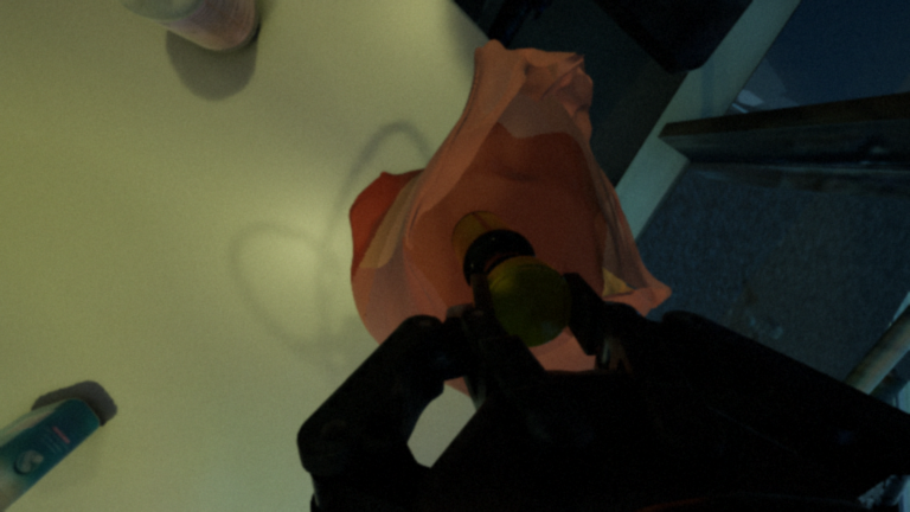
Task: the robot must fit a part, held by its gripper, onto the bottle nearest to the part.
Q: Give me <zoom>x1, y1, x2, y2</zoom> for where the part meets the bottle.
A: <zoom>420, 190, 580, 350</zoom>
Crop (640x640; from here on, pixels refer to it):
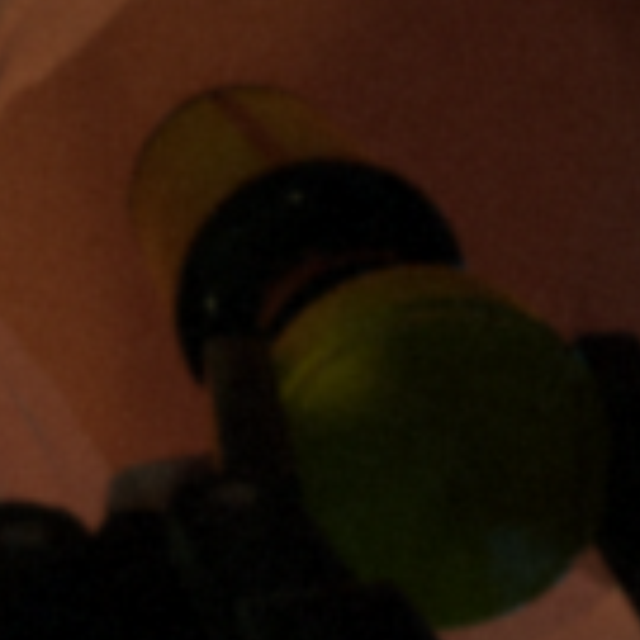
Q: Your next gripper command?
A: Tilt the part's back end 5.0 deg to the right and 2.3 deg toward the top of the picture, pivoting on its leading end. Shift the part 3.9 mm to the right and 6.1 mm toward the bottom of the picture. Then slide it straight on.
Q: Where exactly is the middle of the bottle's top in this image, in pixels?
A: (366, 364)
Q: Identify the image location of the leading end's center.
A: (412, 419)
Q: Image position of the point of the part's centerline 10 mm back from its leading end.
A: (430, 456)
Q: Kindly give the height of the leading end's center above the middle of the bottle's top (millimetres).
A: 34.8
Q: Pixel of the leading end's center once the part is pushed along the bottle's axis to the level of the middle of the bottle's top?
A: (342, 326)
